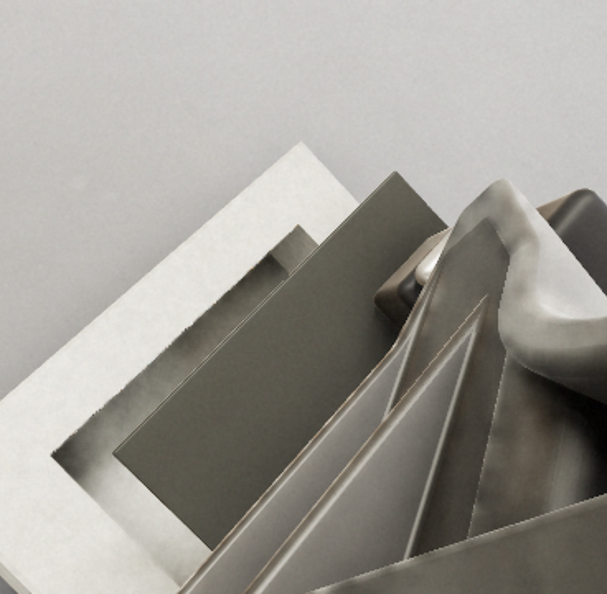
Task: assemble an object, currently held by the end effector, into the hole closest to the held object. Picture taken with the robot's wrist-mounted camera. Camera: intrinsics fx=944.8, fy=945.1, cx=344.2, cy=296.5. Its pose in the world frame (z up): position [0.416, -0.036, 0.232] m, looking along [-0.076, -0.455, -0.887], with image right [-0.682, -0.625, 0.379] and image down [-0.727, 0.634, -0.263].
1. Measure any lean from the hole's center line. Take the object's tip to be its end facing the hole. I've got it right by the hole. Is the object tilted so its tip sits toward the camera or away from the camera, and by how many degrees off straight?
Tip away from the camera, 8°

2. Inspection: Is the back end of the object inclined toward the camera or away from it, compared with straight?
The back end is inclined 8° toward the camera.

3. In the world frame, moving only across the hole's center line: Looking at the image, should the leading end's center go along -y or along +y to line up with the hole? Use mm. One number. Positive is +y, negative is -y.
2.6

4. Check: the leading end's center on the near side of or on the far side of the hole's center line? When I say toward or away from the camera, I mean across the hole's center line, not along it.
Far side

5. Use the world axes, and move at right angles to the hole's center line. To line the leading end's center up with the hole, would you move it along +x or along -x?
+x

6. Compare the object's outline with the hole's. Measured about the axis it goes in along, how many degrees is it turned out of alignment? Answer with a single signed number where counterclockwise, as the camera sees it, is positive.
+2 degrees

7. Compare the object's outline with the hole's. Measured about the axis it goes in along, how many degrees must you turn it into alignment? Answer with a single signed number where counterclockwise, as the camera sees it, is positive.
-2 degrees

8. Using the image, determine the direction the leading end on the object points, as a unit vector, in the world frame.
[0.04, -0.17, -0.99]

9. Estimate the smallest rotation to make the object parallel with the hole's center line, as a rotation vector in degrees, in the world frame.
[10, 2, 0]

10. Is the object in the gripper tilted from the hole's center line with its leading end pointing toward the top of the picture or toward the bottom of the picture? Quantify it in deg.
6° up

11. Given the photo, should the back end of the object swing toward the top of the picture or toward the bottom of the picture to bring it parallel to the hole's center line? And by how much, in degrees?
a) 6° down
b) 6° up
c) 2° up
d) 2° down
b

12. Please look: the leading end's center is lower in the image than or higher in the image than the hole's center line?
Lower

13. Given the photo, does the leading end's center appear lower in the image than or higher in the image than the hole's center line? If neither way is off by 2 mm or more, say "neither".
Lower
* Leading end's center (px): [378, 423]
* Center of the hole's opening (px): [287, 436]
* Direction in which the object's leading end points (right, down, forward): [-0.29, 0.13, 0.95]
